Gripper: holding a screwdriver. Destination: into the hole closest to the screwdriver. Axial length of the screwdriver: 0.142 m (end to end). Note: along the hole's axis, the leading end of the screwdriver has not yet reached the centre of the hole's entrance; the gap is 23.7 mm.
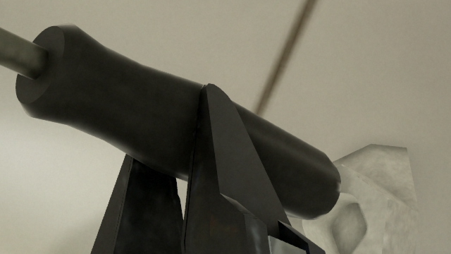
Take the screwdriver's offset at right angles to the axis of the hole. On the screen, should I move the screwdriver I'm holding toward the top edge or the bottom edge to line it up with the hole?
bottom
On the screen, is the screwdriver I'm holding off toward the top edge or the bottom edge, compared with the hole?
top
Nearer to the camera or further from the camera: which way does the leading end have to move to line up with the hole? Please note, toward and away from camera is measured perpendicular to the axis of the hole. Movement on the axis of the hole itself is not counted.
further
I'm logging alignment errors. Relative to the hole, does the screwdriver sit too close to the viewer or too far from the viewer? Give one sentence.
It sits too close to the viewer.
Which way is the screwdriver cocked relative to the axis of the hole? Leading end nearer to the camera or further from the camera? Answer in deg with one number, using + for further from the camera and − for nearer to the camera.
-6
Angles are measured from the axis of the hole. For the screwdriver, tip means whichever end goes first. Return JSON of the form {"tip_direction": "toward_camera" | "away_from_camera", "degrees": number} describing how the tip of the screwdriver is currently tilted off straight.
{"tip_direction": "toward_camera", "degrees": 6}
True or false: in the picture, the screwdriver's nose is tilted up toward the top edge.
False
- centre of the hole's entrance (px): [333, 224]
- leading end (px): [315, 189]
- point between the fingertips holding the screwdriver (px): [182, 106]
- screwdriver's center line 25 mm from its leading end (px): [256, 162]
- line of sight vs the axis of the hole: 26°
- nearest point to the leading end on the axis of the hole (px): [294, 212]
